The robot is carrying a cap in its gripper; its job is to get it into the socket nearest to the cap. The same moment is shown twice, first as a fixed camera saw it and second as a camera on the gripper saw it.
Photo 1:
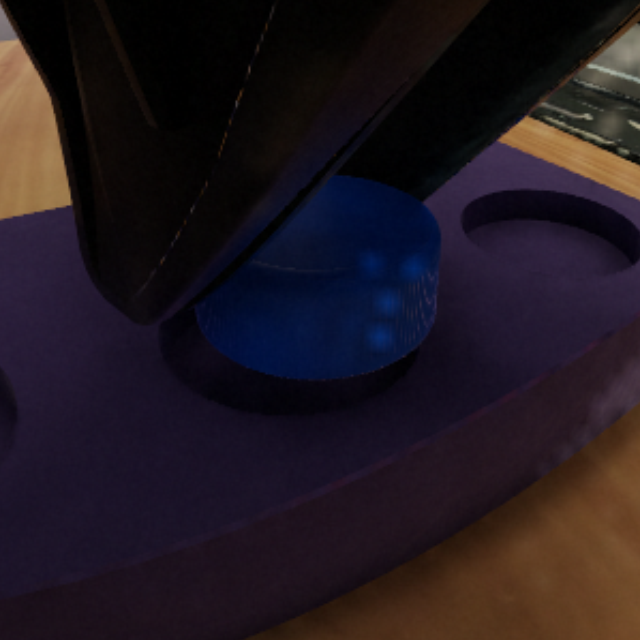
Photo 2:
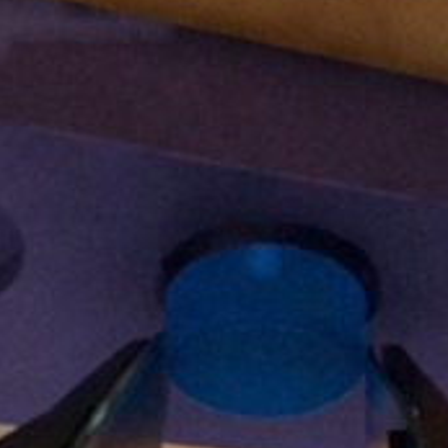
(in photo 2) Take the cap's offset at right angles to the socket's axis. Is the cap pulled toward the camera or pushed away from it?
pulled
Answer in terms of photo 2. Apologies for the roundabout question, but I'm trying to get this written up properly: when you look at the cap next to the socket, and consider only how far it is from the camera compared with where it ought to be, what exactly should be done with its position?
Move it farther from the camera
